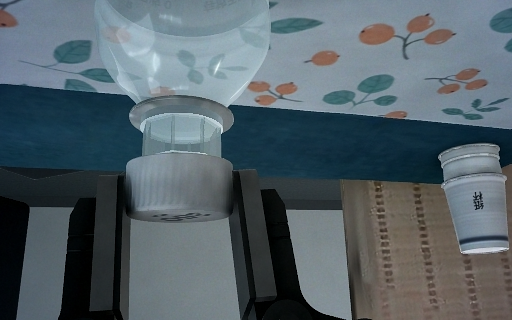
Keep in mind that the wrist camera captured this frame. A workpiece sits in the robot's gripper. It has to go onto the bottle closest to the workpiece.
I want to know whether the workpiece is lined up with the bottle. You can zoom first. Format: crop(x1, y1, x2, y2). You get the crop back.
crop(90, 60, 260, 230)
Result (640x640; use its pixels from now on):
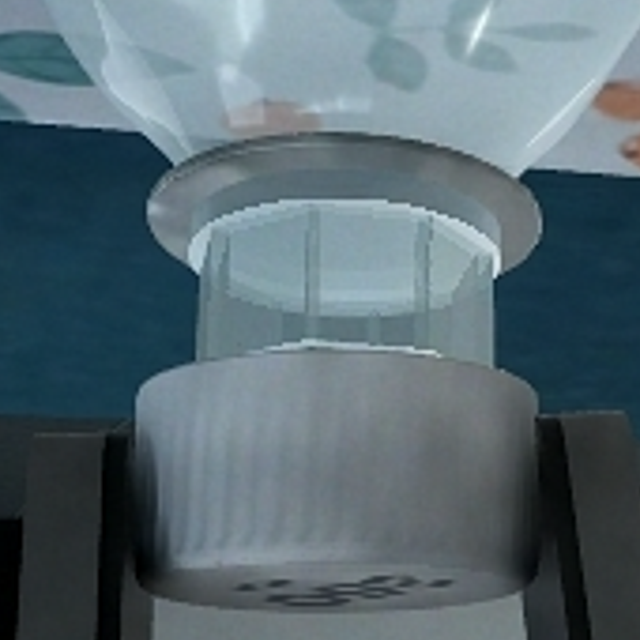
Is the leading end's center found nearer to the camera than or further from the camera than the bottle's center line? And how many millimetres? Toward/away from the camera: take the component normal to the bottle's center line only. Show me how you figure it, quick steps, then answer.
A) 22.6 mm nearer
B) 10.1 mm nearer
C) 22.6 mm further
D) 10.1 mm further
Leading end at x=340, y=398, bottle at x=343, y=391
Gap along the axis ≈ 4.0 mm
Pushed straight on, it lands at x=341, y=348
Its miss has a component of 42.5 px nearer to the camera
Scale that way ≈ 4.2 px/mm
Offset = 42.5 / 4.2 = 10.1 mm
So: B
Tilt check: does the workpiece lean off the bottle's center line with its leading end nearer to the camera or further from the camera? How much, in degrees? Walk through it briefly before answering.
Leading end at x=340, y=398
10 mm back along its center line: x=339, y=529
If it were straight, that would be at x=337, y=527
The difference has a component of 2.9 px further from the camera
At about 3.4 px/mm, that's 2.9 / 3.4 = 0.9 mm
Its rear end leans asin(0.9 / 10) = 5° that way, so its leading end points nearer to the camera
So: 5° nearer
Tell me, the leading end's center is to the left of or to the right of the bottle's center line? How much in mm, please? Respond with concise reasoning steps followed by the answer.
Leading end at x=340, y=398, bottle at x=343, y=391
Gap along the axis ≈ 4.0 mm
Pushed straight on, it lands at x=341, y=348
Its miss has a component of 2.4 px to the left
Scale that way ≈ 12.9 px/mm
Offset = 2.4 / 12.9 = 0.2 mm
So: 0.2 mm left
